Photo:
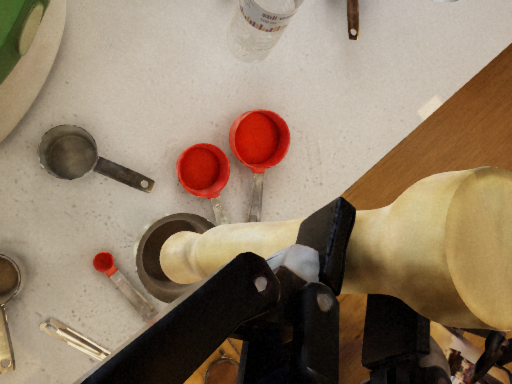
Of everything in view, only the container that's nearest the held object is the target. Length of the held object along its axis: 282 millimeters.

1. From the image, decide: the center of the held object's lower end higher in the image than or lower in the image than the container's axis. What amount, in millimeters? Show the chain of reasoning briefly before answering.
Leading end at (185, 257), container at (183, 258)
Gap along the axis ≈ 26.0 mm
Pushed straight in, it lands at (182, 255)
Its miss has a component of 3.6 px up in the image
Scale that way ≈ 1.16 px/mm
Offset = 3.6 / 1.16 = 3.1 mm
Answer: higher, 3.1 mm

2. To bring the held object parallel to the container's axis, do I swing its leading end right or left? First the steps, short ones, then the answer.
Leading end at (185, 257)
50 mm back along its center line: (203, 256)
If it were straight, that would be at (193, 262)
The difference has a component of 10.7 px right
At about 1.41 px/mm, that's 10.7 / 1.41 = 7.6 mm
Its back end leans asin(7.6 / 50) = 9° that way, so its leading end points left
Answer: right

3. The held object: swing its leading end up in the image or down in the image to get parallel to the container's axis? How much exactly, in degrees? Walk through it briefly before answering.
Leading end at (185, 257)
50 mm back along its center line: (203, 256)
If it were straight, that would be at (193, 262)
The difference has a component of 5.5 px up in the image
At about 1.43 px/mm, that's 5.5 / 1.43 = 3.8 mm
Its back end leans asin(3.8 / 50) = 4° that way, so its leading end points down in the image
Answer: up, 4°

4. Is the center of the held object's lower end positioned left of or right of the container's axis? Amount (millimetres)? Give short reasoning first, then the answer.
Leading end at (185, 257), container at (183, 258)
Gap along the axis ≈ 26.0 mm
Pushed straight in, it lands at (182, 255)
Its miss has a component of 1.3 px left
Scale that way ≈ 1.16 px/mm
Offset = 1.3 / 1.16 = 1.1 mm
Answer: left, 1.1 mm

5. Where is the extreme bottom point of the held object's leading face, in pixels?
(185, 283)

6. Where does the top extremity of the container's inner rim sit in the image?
(183, 213)

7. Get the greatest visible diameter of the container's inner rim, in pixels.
92 px

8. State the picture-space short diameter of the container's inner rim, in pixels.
88 px

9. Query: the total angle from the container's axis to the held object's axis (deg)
10°
